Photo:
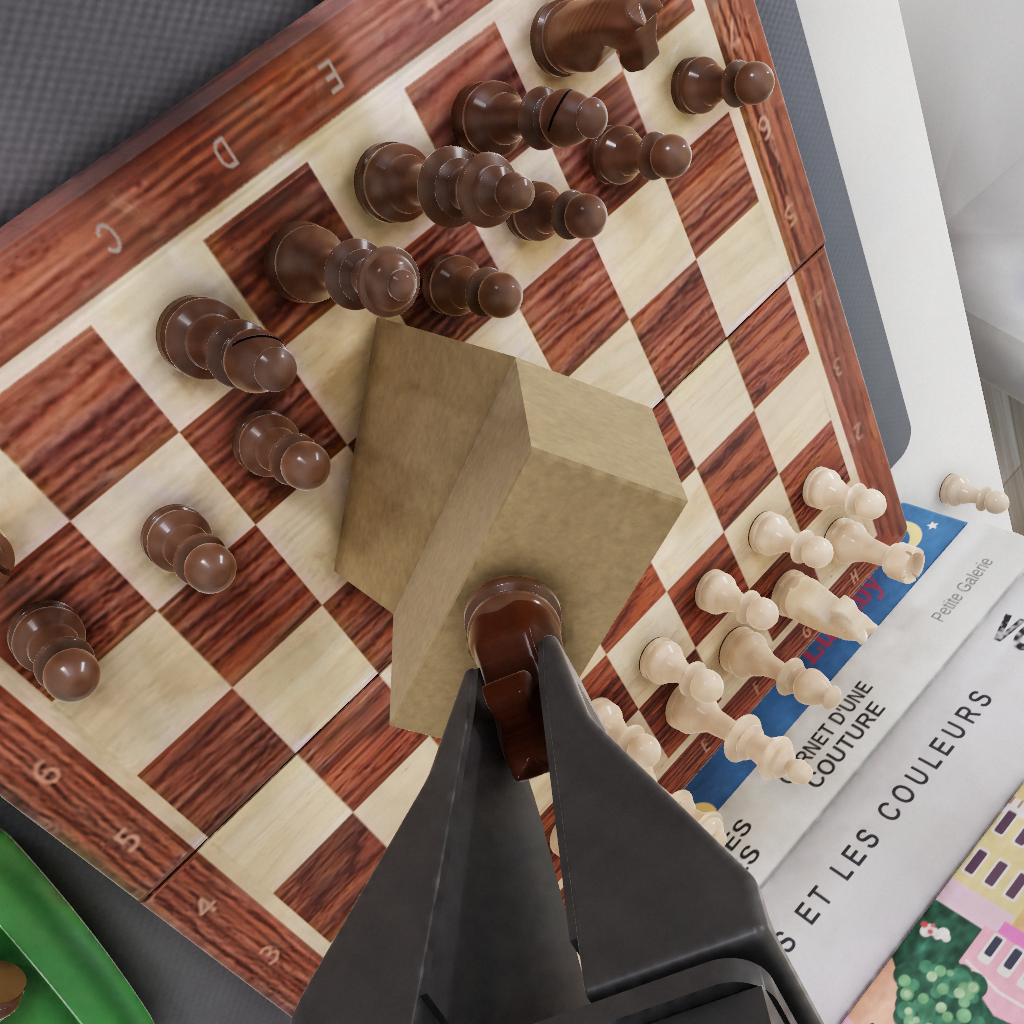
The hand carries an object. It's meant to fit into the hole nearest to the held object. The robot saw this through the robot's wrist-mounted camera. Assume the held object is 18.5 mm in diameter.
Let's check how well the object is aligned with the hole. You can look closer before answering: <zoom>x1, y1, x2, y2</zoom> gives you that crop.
<zoom>340, 490, 710, 860</zoom>
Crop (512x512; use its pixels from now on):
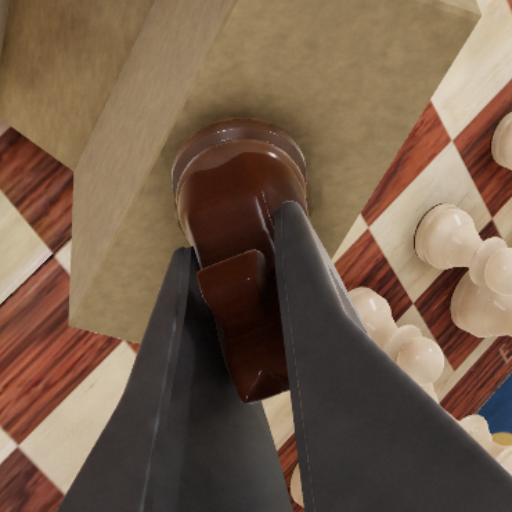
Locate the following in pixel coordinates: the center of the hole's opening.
(244, 206)
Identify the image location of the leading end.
(238, 170)
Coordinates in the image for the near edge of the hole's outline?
(237, 151)
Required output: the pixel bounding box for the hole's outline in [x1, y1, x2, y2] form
[174, 151, 313, 258]
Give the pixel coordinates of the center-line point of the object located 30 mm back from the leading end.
(256, 327)
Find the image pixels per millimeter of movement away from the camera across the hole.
5.4
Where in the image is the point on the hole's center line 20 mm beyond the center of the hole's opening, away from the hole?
(255, 306)
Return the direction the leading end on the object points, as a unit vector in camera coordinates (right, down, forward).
[-0.07, -0.55, 0.83]
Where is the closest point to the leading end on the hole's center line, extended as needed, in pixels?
(245, 218)
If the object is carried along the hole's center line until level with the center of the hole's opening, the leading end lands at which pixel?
(237, 159)
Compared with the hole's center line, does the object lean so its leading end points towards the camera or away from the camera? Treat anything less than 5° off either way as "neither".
neither
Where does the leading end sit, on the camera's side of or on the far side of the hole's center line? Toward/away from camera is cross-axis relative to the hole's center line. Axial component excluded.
camera's side
